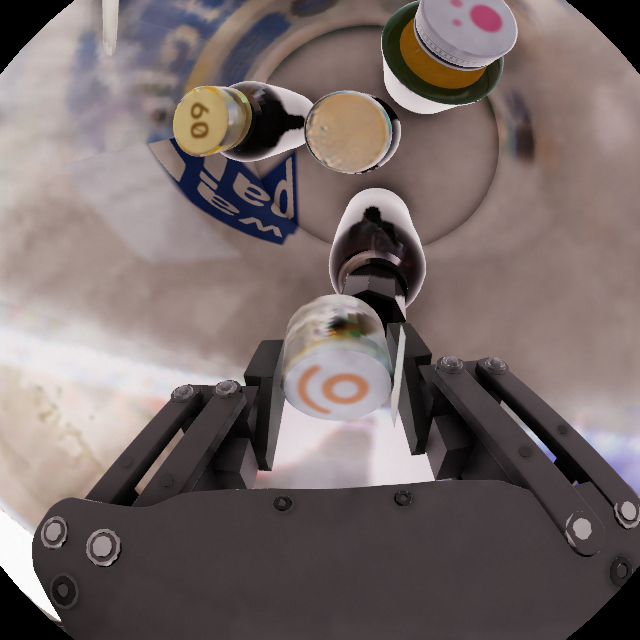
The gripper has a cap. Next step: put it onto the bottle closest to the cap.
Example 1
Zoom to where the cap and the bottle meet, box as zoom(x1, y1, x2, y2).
zoom(190, 210, 420, 440)
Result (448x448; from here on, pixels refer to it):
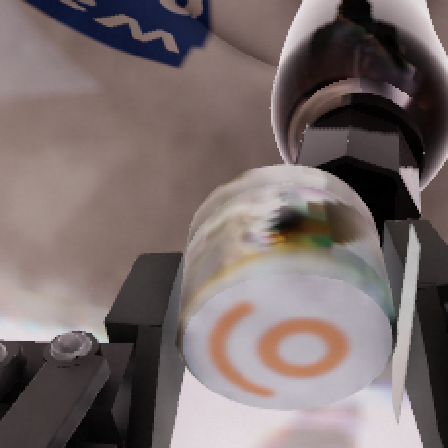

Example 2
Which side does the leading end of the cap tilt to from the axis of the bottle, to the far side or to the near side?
far side

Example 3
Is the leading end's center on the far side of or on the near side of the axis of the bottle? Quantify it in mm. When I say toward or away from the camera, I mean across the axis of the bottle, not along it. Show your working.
Leading end at [283, 251], bottle at [349, 215]
Gap along the axis ≈ 15.9 mm
Pushed straight on, it lands at [297, 193]
Its miss has a component of 13.3 px to the near side
Scale that way ≈ 4.29 px/mm
Offset = 13.3 / 4.29 = 3.1 mm
Answer: 3.1 mm to the near side

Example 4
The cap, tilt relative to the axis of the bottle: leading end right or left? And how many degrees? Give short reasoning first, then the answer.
Leading end at [283, 251]
20 mm back along its center line: [287, 345]
If it were straight, that would be at [259, 350]
The difference has a component of 27.2 px right
At about 7.46 px/mm, that's 27.2 / 7.46 = 3.6 mm
Its rear end leans asin(3.6 / 20) = 10° that way, so its leading end points left
Answer: 10 degrees left

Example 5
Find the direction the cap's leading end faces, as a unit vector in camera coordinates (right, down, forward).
[0.02, -0.57, 0.82]

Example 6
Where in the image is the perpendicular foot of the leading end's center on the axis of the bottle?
[342, 275]
